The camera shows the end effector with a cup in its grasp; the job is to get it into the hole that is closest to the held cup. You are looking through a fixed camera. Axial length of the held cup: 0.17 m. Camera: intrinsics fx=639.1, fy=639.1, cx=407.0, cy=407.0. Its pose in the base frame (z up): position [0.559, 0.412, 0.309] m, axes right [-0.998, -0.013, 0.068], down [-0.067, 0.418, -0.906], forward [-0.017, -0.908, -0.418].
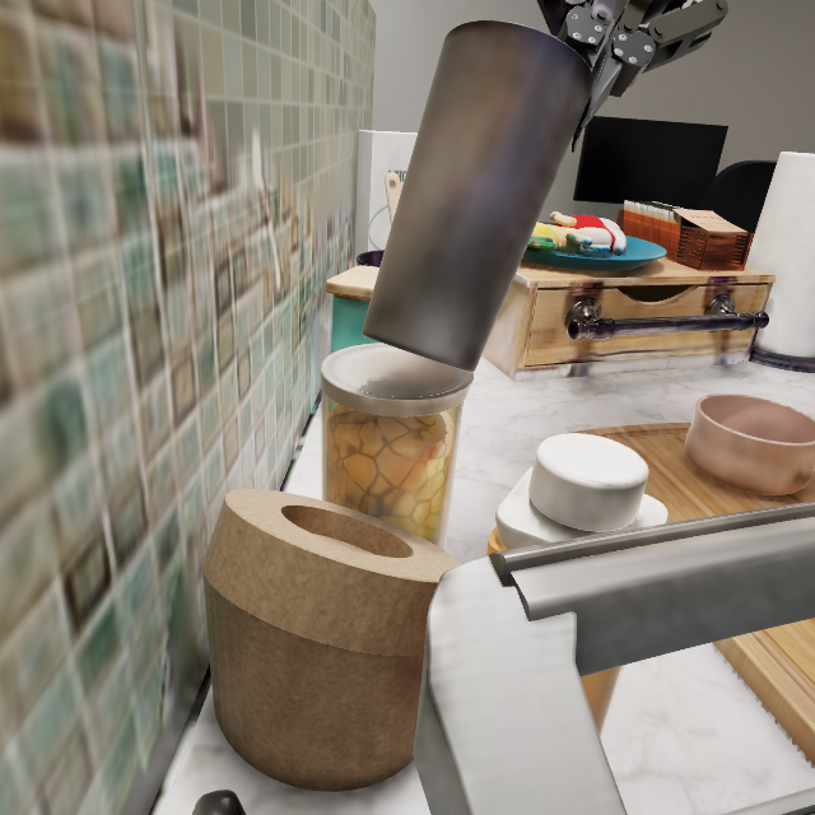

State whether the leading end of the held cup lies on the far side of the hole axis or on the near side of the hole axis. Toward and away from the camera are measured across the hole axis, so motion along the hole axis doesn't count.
far side
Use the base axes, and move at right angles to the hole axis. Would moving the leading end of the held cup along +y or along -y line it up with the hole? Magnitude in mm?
Unclear from this view: probably between 18 mm +y and 32 mm +y. I'd look again from closer, or from another side.
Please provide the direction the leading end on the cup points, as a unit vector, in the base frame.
[0.26, 0.32, -0.91]
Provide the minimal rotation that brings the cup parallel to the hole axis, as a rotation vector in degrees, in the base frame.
[5, 0, 1]
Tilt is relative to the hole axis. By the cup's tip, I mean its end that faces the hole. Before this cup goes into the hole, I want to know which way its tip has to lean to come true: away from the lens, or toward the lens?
Toward the lens
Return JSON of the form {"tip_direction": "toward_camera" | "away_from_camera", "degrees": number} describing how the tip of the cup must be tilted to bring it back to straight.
{"tip_direction": "toward_camera", "degrees": 5}
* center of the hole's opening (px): (347, 530)
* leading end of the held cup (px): (417, 354)
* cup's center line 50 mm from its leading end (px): (445, 272)
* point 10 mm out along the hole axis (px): (353, 512)
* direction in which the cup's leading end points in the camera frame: [-0.32, 0.94, 0.08]
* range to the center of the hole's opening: 35.1 cm
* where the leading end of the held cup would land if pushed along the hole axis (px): (360, 523)
